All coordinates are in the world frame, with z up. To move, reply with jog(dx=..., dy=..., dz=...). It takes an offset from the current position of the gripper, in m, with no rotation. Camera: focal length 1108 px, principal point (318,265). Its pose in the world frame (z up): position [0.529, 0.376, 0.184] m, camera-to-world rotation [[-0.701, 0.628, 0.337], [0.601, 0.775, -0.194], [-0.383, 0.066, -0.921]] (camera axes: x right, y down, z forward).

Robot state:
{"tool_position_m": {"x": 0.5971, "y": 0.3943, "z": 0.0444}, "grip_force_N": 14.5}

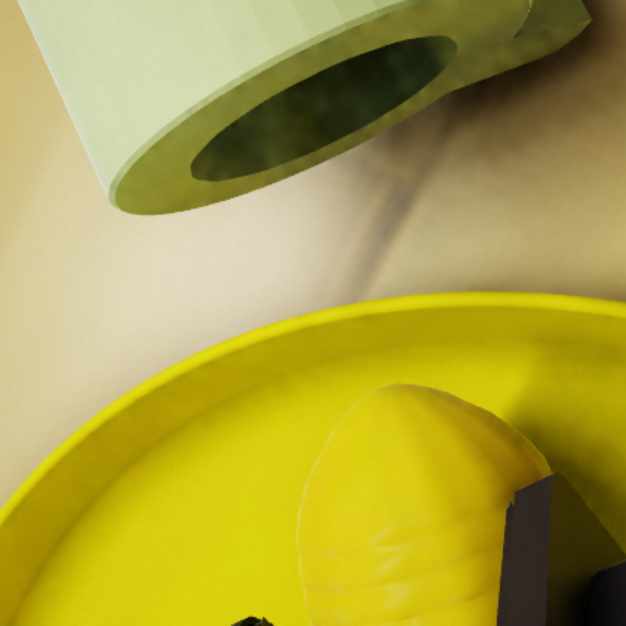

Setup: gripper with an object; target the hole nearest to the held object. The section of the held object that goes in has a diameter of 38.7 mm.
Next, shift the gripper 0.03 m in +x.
jog(dx=0.0300, dy=0.0000, dz=0.0000)
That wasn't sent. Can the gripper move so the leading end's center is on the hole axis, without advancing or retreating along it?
jog(dx=-0.0107, dy=0.0025, dz=0.0034)
